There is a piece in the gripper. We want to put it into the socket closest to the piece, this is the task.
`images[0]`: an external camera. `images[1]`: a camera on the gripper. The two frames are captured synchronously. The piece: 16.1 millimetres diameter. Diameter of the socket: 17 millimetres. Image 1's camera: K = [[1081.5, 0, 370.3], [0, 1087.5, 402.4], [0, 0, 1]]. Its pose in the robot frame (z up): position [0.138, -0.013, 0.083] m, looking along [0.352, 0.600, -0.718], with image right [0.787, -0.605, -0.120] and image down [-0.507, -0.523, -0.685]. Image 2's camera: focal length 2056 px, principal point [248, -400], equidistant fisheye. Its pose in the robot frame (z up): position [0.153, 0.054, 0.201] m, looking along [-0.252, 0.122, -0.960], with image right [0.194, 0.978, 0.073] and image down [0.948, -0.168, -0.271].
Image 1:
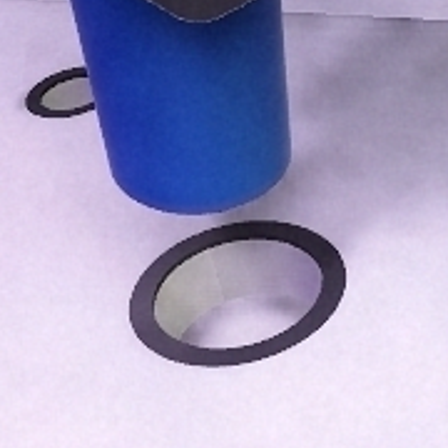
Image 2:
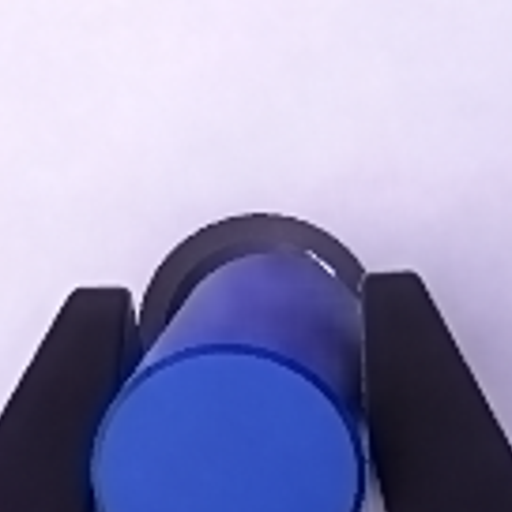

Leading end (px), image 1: [201, 157]
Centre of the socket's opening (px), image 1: [237, 288]
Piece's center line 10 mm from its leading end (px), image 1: [186, 59]
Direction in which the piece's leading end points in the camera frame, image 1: [0.00, 0.62, 0.78]
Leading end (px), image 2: [272, 348]
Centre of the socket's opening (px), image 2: [260, 333]
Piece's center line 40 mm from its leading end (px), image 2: [238, 445]
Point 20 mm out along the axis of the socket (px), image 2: [280, 353]
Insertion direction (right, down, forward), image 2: [-0.07, 0.27, 0.96]
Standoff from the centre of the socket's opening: 15.5 mm
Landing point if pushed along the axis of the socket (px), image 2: [257, 332]
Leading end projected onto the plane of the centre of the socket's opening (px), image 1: [237, 290]
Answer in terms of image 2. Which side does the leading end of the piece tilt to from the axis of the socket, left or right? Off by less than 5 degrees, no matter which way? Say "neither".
Right
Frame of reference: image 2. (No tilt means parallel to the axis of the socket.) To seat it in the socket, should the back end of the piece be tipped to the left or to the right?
right
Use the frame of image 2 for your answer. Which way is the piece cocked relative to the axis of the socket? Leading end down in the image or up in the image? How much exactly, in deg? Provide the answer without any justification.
Up, 4 degrees
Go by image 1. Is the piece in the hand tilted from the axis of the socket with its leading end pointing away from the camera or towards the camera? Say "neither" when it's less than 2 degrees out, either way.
Away
